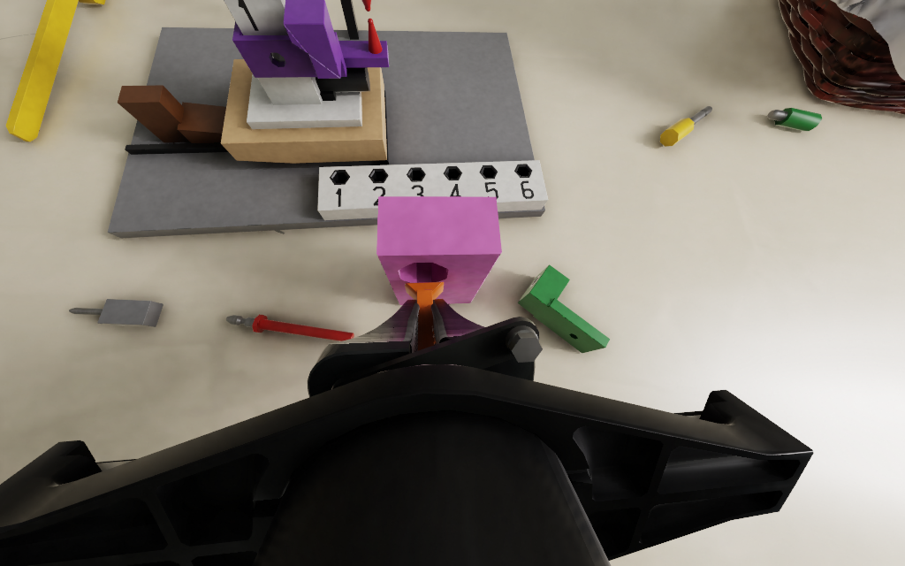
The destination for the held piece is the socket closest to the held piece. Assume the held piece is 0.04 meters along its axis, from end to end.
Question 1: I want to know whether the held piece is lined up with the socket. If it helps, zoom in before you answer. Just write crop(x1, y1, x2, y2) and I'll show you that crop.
crop(370, 240, 520, 390)
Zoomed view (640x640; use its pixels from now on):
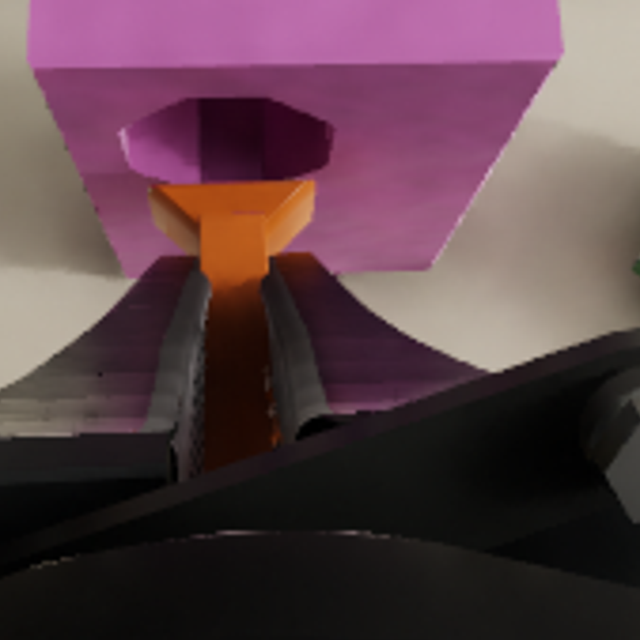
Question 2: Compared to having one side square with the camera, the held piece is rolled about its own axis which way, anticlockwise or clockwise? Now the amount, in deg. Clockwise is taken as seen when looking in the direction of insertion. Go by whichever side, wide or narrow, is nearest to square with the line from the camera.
0°
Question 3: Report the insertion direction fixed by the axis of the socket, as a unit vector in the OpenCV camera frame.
[-0.05, -0.96, 0.29]
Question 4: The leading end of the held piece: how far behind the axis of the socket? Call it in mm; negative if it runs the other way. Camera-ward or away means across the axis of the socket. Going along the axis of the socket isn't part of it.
8.5
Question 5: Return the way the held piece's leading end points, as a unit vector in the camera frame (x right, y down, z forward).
[-0.06, -0.94, 0.33]
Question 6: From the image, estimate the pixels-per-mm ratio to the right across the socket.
9.0
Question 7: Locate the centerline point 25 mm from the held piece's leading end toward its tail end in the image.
[239, 410]
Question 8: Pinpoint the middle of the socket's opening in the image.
[229, 149]
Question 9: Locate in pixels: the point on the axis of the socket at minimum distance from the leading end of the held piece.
[229, 175]
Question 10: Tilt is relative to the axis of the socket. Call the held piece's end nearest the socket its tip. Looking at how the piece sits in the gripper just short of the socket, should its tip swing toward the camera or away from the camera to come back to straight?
Its tip should swing 2° toward the camera.
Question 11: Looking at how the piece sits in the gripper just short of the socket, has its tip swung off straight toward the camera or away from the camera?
Its tip has swung 2° away from the camera.
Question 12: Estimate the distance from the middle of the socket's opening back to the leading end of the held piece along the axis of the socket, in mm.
3.1 mm
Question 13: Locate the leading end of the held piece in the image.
[232, 197]
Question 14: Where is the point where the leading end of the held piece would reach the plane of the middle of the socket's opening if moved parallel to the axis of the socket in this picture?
[231, 171]
